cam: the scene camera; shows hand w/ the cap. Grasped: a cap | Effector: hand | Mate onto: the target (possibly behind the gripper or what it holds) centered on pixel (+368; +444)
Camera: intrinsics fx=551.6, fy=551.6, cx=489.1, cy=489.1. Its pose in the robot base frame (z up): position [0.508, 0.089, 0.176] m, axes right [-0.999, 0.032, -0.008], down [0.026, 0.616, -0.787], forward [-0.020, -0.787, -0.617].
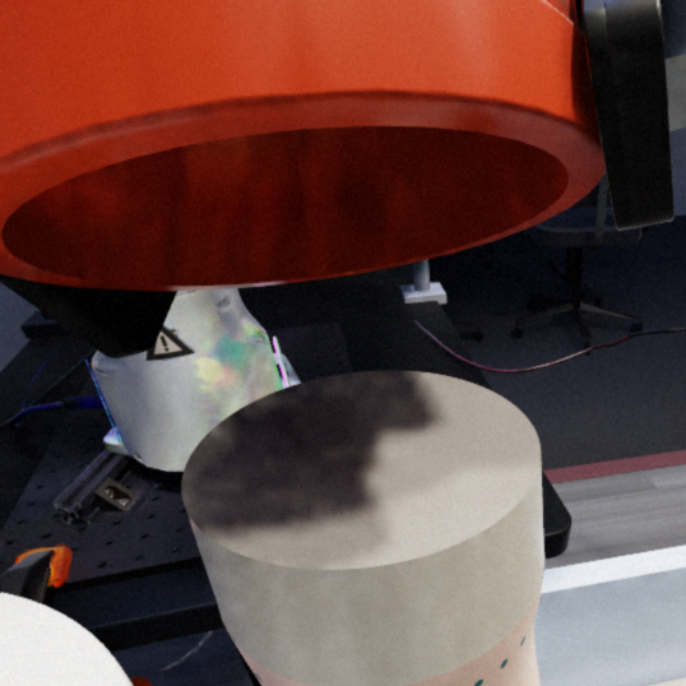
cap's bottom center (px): (319, 235)
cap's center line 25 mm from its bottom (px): (269, 17)
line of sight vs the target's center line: 58 degrees
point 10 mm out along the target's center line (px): (359, 395)
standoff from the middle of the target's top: 36.5 mm
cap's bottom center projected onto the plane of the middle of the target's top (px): (360, 459)
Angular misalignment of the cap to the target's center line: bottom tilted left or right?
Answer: right
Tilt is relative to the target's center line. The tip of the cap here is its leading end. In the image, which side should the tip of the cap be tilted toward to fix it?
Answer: Left
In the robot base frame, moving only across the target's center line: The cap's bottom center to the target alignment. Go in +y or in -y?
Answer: -y
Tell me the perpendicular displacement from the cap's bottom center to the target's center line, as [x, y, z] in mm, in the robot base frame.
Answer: [-0.6, -4.7, 0.0]
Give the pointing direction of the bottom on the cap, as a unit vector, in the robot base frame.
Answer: [-0.15, 0.41, -0.90]
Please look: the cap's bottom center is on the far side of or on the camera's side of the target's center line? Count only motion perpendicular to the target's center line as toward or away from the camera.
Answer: camera's side
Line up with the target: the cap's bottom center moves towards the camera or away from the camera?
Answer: away
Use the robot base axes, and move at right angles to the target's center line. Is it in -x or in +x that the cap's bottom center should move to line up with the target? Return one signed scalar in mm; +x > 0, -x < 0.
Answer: -0.6
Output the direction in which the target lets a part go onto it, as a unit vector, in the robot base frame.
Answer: [0.00, 0.00, -1.00]
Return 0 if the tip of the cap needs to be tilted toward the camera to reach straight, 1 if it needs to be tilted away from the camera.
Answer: 1
